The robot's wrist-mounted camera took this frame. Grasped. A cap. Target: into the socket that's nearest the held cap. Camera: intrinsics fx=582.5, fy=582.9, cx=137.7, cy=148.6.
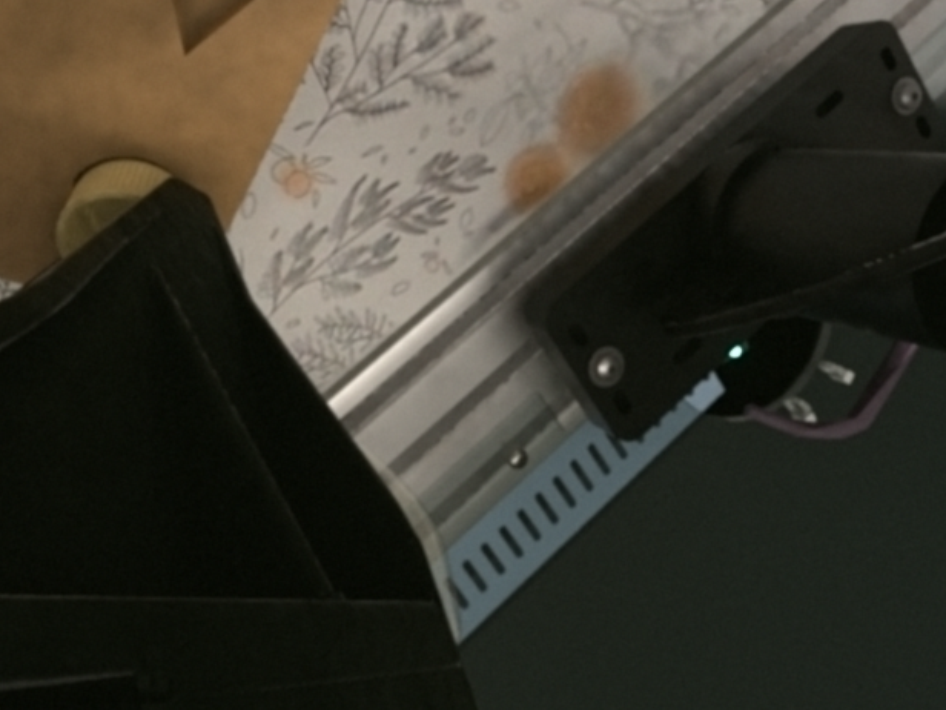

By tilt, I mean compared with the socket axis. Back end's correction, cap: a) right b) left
a
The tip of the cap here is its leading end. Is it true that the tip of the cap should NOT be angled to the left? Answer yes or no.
no
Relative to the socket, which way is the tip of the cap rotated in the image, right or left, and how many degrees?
Right, 3 degrees
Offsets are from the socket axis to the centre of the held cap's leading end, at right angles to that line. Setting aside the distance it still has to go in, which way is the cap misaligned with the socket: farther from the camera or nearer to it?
Nearer
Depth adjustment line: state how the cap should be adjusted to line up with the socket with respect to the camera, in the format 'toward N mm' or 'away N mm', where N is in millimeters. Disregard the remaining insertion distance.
away 4.1 mm
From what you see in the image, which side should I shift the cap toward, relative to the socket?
The left
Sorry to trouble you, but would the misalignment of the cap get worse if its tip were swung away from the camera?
No
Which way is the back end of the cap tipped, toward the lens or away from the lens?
Away from the lens
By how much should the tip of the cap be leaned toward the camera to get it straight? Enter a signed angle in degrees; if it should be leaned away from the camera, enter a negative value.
-2°
